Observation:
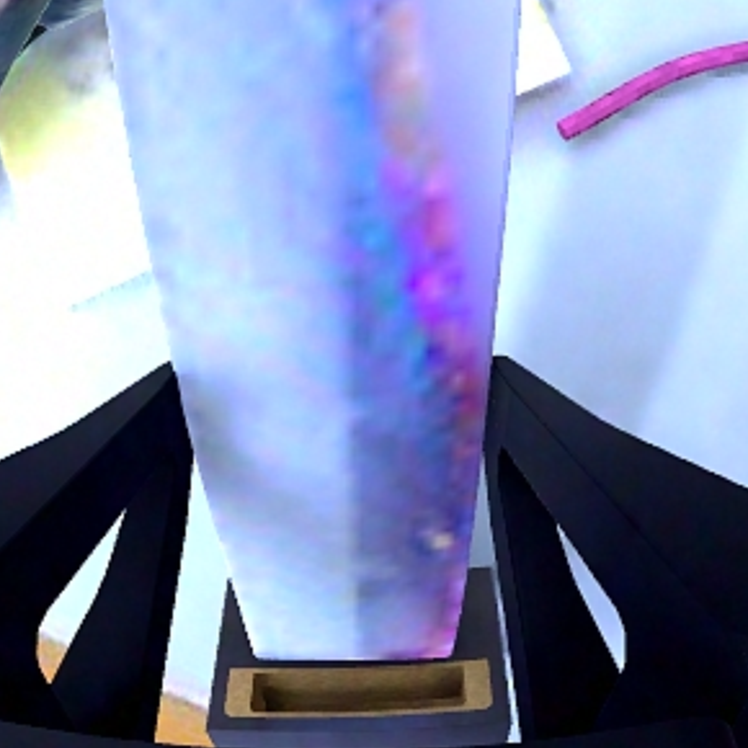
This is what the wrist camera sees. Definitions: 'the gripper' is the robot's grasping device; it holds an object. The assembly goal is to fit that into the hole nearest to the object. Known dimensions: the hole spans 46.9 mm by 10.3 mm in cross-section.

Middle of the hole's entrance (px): (357, 691)
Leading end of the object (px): (353, 649)
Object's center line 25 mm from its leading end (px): (353, 587)
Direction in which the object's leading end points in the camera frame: [0.05, 0.88, 0.48]
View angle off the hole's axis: 26 degrees
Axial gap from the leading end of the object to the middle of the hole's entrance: 8 mm
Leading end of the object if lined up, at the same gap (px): (354, 675)
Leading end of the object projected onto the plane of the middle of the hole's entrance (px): (355, 666)
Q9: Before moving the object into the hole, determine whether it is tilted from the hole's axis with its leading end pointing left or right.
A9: Left
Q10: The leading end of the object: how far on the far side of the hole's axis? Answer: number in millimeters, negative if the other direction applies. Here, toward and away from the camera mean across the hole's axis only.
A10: 7
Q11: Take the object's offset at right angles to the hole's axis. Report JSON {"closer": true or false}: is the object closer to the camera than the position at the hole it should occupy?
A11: {"closer": false}
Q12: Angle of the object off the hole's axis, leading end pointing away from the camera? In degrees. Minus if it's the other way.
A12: 0
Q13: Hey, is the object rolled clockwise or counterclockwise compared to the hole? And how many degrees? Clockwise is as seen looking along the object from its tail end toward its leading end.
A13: 0 degrees
